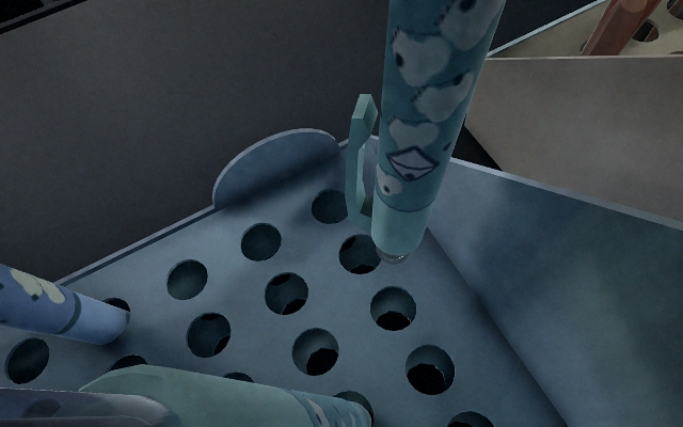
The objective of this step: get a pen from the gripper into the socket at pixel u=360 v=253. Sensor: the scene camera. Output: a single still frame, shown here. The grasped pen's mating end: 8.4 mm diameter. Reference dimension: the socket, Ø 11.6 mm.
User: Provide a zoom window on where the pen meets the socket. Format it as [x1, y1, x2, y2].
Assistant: [290, 160, 460, 330]
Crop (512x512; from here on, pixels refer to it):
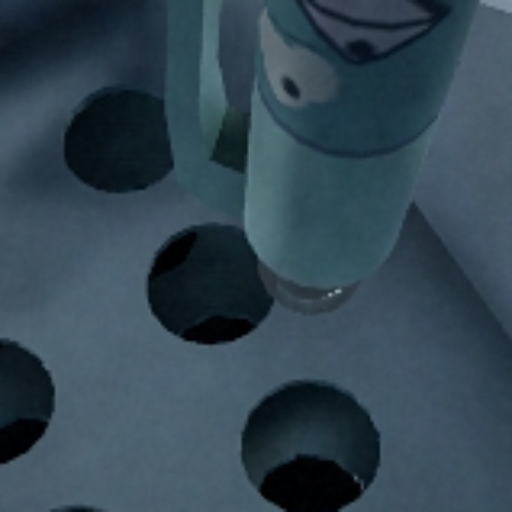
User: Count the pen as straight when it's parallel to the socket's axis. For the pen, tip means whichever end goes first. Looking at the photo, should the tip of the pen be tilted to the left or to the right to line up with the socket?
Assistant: To the right.
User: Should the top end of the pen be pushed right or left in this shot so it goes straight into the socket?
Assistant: Left.
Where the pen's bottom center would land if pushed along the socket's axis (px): [307, 326]
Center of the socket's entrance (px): [211, 283]
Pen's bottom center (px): [309, 270]
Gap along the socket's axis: 12 mm
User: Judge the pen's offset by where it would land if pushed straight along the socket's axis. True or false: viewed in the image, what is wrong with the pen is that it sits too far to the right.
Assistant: True
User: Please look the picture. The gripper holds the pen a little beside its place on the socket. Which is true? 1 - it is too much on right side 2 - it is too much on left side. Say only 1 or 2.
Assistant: 1
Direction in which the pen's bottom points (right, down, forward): [0.03, 0.38, 0.92]
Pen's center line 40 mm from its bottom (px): [358, 42]
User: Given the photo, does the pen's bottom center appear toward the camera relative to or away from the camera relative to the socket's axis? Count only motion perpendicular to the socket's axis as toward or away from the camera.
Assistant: Toward
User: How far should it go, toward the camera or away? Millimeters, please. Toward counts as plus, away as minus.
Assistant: -4 mm
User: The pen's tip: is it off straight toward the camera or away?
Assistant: Away, by 6°.
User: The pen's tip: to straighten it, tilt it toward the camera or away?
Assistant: Toward, by 6°.
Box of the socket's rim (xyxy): [146, 224, 277, 344]
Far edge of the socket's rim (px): [210, 223]
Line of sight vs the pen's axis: 19 deg
